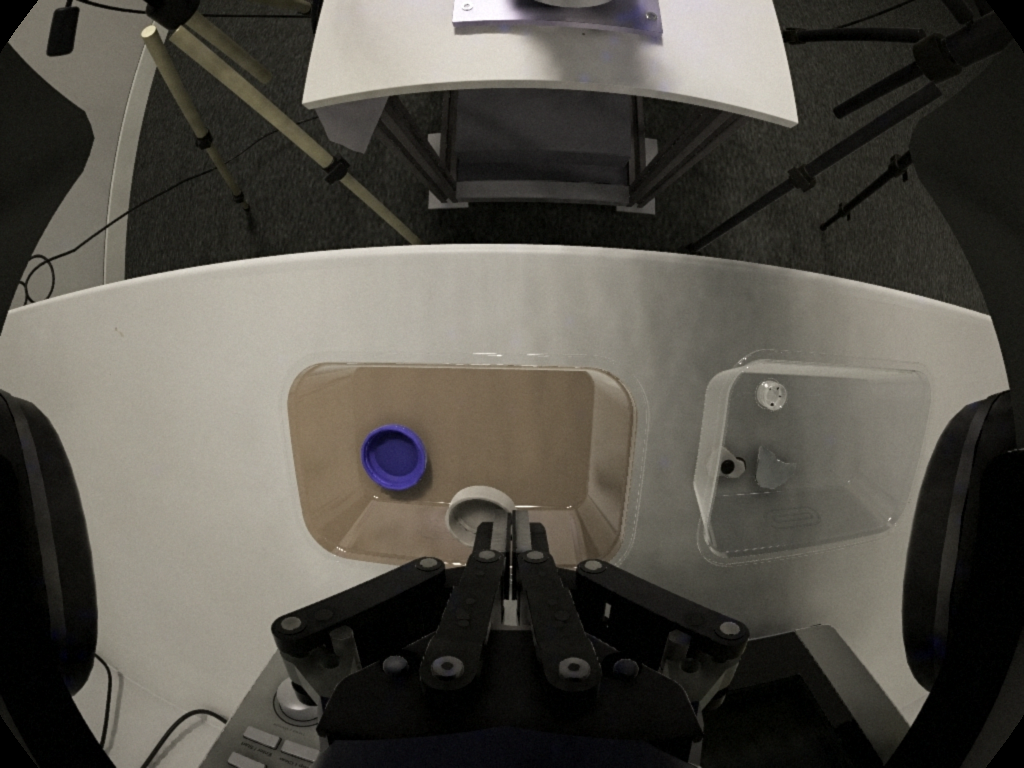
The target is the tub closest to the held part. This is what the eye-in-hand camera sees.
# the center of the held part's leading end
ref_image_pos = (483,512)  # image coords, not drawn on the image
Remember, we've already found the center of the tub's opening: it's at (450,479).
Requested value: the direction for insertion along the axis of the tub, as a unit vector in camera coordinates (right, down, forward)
[0.04, -0.18, 0.98]

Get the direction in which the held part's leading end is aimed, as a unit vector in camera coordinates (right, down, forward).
[0.10, -0.37, 0.92]

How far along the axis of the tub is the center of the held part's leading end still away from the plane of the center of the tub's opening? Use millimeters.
6.8 mm

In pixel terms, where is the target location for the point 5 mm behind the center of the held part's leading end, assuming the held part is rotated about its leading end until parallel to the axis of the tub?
(482,518)

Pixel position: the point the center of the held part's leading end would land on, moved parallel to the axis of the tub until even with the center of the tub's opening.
(485,505)

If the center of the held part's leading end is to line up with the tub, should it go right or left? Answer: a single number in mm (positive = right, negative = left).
-18.6

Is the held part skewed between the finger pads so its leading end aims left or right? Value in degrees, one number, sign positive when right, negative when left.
5

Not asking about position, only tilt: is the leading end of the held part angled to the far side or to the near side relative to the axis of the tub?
near side

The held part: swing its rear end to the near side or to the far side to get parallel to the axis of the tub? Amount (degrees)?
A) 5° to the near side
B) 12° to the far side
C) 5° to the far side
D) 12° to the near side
D

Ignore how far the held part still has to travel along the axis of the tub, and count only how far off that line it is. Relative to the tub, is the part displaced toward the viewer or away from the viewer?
Away from the viewer

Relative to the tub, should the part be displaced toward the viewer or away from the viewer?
Toward the viewer
